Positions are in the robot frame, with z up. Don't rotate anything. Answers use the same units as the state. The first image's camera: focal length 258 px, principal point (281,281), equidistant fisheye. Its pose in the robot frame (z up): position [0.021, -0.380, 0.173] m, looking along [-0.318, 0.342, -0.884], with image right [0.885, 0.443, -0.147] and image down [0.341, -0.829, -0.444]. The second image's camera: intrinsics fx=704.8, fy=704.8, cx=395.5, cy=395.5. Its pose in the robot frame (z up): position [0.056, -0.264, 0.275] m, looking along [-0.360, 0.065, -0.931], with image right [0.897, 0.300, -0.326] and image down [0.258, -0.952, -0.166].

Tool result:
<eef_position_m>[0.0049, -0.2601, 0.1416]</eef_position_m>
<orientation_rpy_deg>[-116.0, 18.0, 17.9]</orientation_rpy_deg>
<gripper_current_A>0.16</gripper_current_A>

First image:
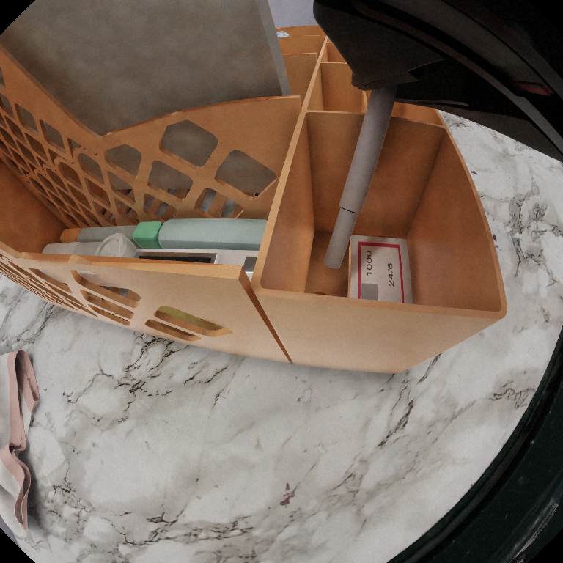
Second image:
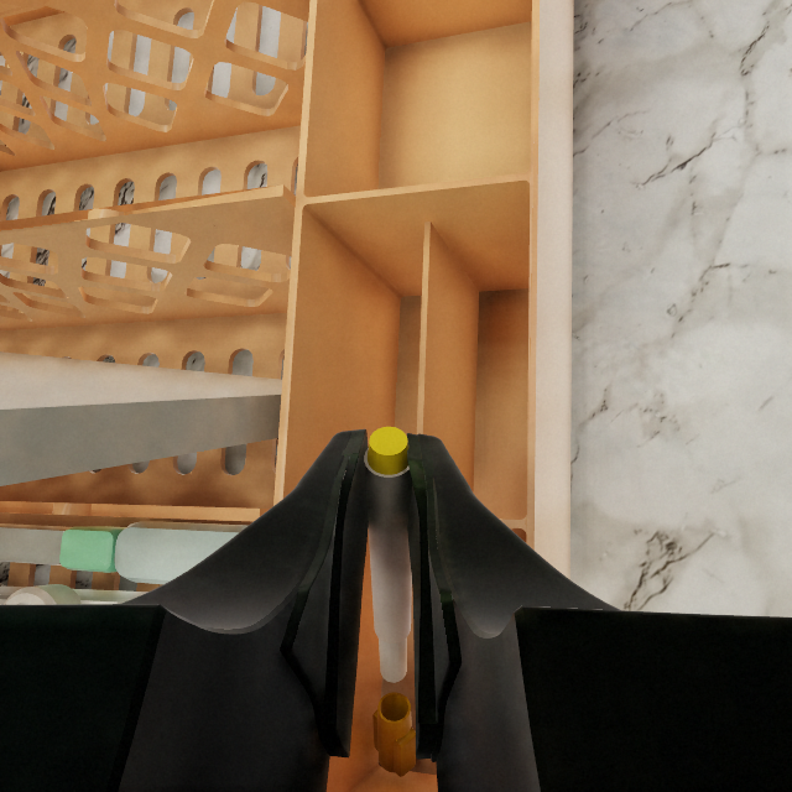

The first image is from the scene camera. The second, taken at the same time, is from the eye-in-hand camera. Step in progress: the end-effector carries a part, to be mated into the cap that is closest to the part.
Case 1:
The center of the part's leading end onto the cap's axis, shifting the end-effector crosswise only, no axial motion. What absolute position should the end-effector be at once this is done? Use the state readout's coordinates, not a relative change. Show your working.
Now at [0.0049, -0.2601, 0.1416]
Move by [0.0016, -0.0020, 0.0021]
x: 0.0049 + 0.0016 = 0.0065
y: -0.2601 - 0.0020 = -0.2621
z: 0.1416 + 0.0021 = 0.1437
So: [0.0065, -0.2621, 0.1437]
